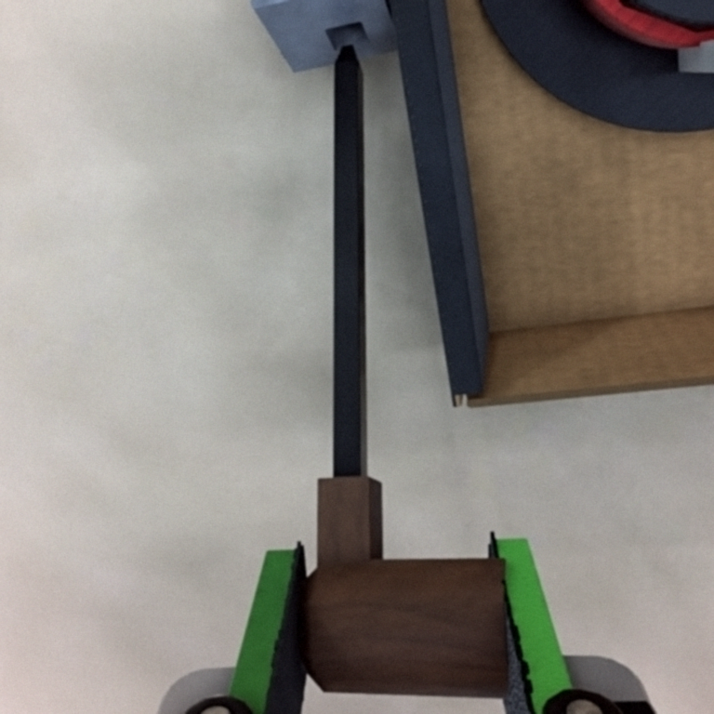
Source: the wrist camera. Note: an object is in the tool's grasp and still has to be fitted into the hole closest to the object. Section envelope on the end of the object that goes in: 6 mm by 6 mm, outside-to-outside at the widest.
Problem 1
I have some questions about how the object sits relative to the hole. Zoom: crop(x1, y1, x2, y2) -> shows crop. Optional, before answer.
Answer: crop(260, 0, 460, 200)
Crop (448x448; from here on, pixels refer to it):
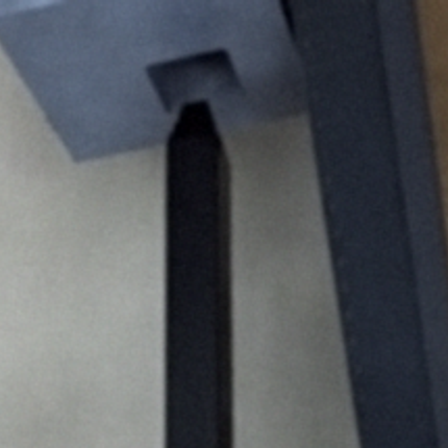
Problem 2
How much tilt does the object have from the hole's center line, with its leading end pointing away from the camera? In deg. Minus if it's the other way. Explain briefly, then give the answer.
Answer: If it were straight, the object would be seen about 57° from end-on
It's seen about 51° from end-on
Its tail end leans 57 - 51 = 6° towards the camera, so its leading end points away from the camera
=> 6
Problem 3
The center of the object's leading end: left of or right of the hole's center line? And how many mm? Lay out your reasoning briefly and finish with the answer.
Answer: Leading end at [197, 108], hole at [195, 81]
Gap along the axis ≈ 1.6 mm
Pushed straight in, it lands at [196, 94]
Its miss has a component of 0.2 px right
Scale that way ≈ 9.12 px/mm
Offset = 0.2 / 9.12 = 0.0 mm
=> 0.0 mm
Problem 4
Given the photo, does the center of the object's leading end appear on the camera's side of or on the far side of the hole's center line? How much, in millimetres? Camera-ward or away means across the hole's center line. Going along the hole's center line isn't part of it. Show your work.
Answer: Leading end at [197, 108], hole at [195, 81]
Gap along the axis ≈ 1.6 mm
Pushed straight in, it lands at [196, 94]
Its miss has a component of 13.2 px away from the camera
Scale that way ≈ 5.49 px/mm
Offset = 13.2 / 5.49 = 2.4 mm
=> far side, 2.4 mm
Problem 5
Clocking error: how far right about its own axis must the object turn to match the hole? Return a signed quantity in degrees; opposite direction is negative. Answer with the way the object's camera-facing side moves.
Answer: 1
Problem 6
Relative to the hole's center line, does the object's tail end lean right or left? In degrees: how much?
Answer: left, 4 deg
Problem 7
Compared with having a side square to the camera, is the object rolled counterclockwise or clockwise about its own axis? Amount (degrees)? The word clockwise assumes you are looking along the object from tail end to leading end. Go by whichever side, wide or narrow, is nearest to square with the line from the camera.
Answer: counterclockwise, 16 deg
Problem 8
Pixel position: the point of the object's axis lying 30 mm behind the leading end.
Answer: [198, 349]
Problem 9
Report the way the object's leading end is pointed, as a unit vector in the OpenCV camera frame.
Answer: [-0.01, -0.96, 0.28]
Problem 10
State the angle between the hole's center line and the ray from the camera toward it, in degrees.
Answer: 56 deg
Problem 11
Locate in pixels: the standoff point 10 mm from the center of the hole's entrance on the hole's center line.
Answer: [202, 165]
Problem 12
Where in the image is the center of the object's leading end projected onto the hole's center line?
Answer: [196, 95]
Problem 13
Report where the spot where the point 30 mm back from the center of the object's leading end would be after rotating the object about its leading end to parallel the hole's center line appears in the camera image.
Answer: [217, 362]
